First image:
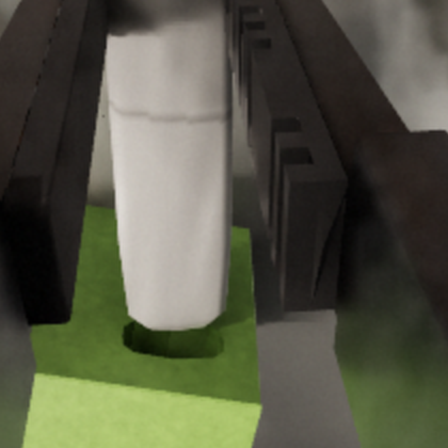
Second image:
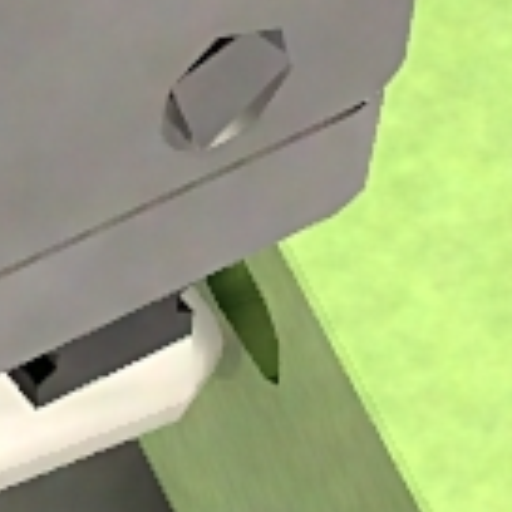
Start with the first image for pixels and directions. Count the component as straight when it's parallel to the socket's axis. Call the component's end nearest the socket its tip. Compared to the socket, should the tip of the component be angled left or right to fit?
Left.
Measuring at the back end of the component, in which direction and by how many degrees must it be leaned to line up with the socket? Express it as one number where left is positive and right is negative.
-7°
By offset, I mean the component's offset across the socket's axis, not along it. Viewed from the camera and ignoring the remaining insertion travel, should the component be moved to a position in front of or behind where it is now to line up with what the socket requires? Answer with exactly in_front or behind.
in_front
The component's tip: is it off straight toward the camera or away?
Away, by 14°.
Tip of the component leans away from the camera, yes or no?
Yes
